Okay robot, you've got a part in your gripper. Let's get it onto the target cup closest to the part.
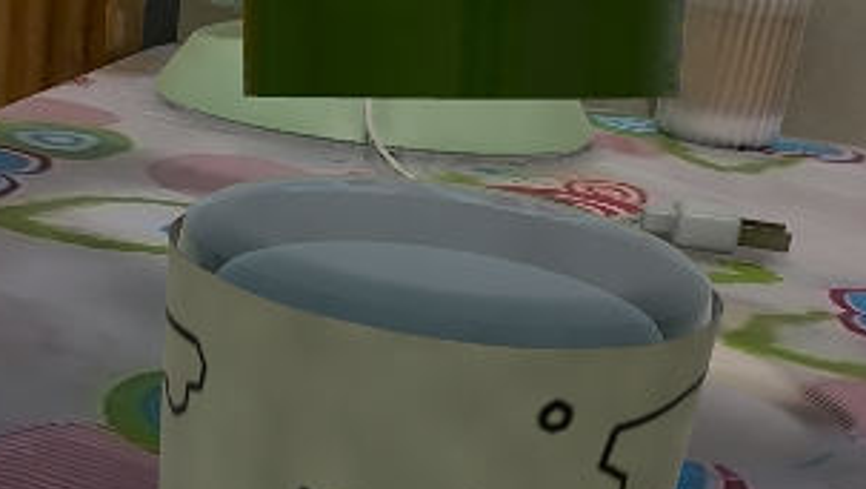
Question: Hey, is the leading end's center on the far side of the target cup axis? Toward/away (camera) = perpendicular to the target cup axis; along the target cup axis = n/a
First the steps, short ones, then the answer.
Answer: Leading end at [458, 96], target cup at [448, 232]
Gap along the axis ≈ 15.7 mm
Pushed straight on, it lands at [438, 224]
Its miss has a component of 6.5 px away from the camera
Scale that way ≈ 1.88 px/mm
Offset = 6.5 / 1.88 = 3.5 mm
Final answer: Yes

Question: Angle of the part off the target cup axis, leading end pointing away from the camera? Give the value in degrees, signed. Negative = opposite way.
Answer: -8

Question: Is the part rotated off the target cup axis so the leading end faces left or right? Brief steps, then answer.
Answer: Leading end at [458, 96]
10 mm back along its center line: [461, 9]
If it were straight, that would be at [471, 10]
The difference has a component of 10.6 px left
At about 8.48 px/mm, that's 10.6 / 8.48 = 1.2 mm
Its top leans asin(1.2 / 10) = 7° that way, so its leading end points right
Final answer: Right

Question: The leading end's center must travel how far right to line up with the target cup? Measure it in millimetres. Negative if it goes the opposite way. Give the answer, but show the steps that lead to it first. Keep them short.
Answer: Leading end at [458, 96], target cup at [448, 232]
Gap along the axis ≈ 15.7 mm
Pushed straight on, it lands at [438, 224]
Its miss has a component of 10.7 px left
Scale that way ≈ 8.14 px/mm
Offset = 10.7 / 8.14 = 1.3 mm
Final answer: 1.3

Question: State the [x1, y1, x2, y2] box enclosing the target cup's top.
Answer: [192, 170, 706, 311]

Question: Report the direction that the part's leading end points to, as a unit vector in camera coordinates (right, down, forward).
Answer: [0.00, 0.97, 0.26]

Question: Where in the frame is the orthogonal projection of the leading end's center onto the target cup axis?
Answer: [468, 102]
